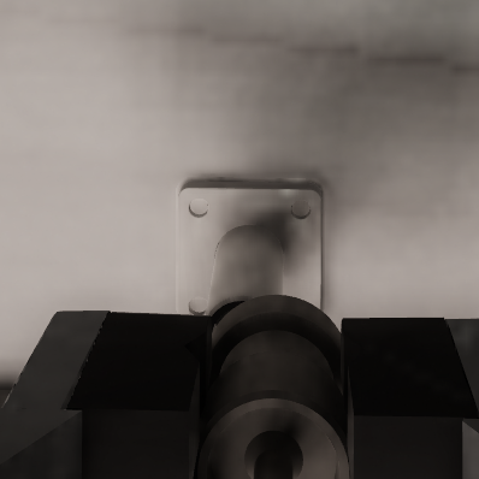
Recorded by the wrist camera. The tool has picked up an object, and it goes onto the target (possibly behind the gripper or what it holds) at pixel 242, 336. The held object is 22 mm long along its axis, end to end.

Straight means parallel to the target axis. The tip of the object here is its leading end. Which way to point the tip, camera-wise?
Toward the camera.
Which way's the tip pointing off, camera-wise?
Away from the camera.
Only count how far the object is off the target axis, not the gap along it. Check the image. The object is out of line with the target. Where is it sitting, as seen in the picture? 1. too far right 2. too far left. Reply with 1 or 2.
1
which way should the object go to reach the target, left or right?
left
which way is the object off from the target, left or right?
right
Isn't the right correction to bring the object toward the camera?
Yes
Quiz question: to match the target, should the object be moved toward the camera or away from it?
Toward it
